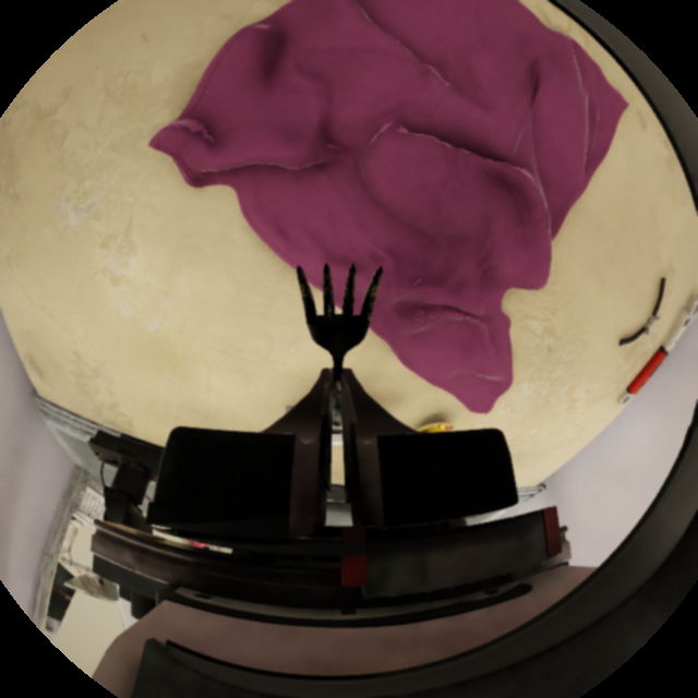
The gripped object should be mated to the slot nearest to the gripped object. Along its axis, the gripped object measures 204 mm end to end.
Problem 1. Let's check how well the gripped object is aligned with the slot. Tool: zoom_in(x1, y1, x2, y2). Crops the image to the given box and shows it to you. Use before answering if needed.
zoom_in(280, 360, 390, 470)
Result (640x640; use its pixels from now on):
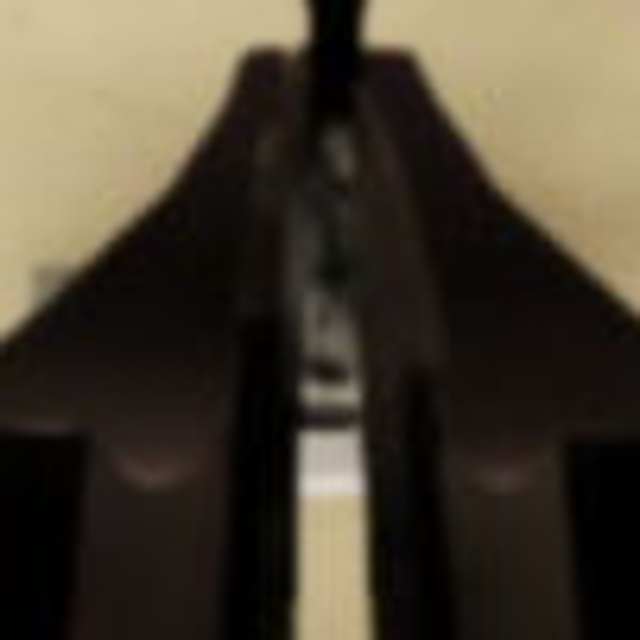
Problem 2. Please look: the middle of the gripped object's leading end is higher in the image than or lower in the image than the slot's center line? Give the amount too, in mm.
4.8 mm higher
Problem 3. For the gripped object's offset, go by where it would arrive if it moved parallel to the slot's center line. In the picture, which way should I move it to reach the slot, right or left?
left
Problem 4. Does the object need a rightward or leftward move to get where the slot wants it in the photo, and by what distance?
Leftward, 1.7 mm
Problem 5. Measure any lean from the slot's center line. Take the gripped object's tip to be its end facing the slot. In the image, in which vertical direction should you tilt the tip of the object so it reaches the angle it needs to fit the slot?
Up
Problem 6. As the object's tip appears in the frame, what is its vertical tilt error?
Tip tilted down
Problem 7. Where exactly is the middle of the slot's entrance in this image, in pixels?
(321,416)
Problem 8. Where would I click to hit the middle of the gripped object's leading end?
(333,385)
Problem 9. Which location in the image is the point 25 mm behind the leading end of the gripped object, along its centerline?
(333,349)
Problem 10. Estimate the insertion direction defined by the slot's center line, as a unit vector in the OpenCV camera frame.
[-0.05, 0.40, 0.92]
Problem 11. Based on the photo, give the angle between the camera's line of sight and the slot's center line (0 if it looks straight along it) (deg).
7
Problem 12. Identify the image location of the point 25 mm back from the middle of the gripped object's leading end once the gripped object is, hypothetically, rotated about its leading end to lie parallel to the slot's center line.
(334,360)
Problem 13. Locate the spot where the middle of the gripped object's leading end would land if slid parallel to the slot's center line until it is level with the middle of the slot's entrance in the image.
(332,386)
